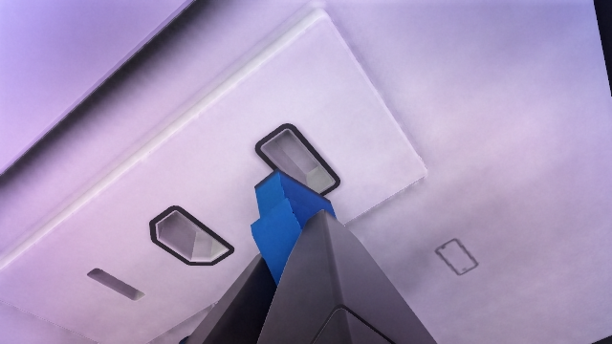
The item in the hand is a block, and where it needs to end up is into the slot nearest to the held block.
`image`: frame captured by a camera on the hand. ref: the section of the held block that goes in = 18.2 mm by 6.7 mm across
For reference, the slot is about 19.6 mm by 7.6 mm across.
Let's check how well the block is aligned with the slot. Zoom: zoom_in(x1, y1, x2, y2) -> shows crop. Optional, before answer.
zoom_in(210, 100, 380, 270)
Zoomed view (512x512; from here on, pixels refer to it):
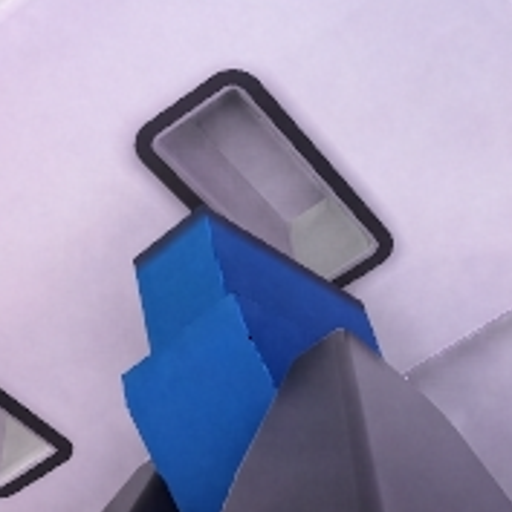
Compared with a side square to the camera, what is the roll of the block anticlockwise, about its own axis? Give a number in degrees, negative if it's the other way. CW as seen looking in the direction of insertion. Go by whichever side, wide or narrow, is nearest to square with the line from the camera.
31.4
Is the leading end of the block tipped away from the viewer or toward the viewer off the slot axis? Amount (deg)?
toward, 12.7°
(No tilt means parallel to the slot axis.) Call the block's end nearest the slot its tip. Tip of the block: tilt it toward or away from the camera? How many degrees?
Away, 12.7°
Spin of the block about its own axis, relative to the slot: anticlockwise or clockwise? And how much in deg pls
anticlockwise, 6.7°
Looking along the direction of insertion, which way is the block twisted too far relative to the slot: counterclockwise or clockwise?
counterclockwise
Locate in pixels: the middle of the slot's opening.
[270, 198]
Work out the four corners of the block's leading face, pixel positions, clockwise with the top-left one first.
[131, 259], [202, 203], [363, 302], [298, 347]
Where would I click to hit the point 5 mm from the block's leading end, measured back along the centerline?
[270, 335]
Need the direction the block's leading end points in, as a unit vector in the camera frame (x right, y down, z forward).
[-0.23, -0.71, 0.66]
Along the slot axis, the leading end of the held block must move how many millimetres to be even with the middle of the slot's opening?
10.0 mm
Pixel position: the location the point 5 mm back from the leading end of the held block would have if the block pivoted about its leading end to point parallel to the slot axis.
[261, 326]
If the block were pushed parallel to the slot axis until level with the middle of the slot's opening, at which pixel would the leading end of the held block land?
[242, 206]
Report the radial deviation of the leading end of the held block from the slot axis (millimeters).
2.3 mm
